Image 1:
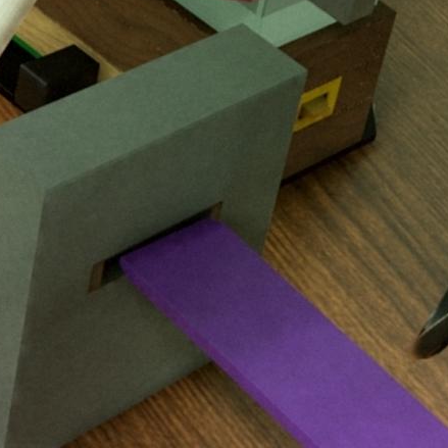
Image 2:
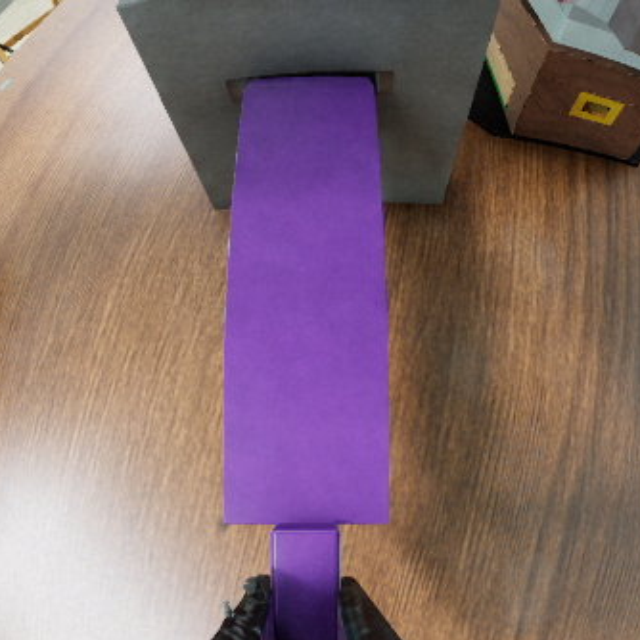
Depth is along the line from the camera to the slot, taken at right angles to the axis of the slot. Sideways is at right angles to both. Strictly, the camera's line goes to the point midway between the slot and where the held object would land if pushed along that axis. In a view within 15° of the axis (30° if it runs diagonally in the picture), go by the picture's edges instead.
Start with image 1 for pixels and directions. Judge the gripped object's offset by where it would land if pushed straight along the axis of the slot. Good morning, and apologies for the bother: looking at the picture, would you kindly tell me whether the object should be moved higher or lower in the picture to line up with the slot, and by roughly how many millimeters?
Lower, by 2.6 mm
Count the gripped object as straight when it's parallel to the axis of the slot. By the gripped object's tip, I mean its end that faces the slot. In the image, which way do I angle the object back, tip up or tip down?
Tip down
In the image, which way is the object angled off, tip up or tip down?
Tip up
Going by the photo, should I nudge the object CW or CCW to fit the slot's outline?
Nudge it 3° CCW.
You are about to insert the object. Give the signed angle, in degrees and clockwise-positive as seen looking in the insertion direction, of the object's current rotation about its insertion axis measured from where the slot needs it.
+3°
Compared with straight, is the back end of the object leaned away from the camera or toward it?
Away from the camera
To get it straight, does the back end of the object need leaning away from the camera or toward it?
Toward the camera
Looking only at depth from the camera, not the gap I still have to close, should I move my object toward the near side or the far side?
Toward the far side.
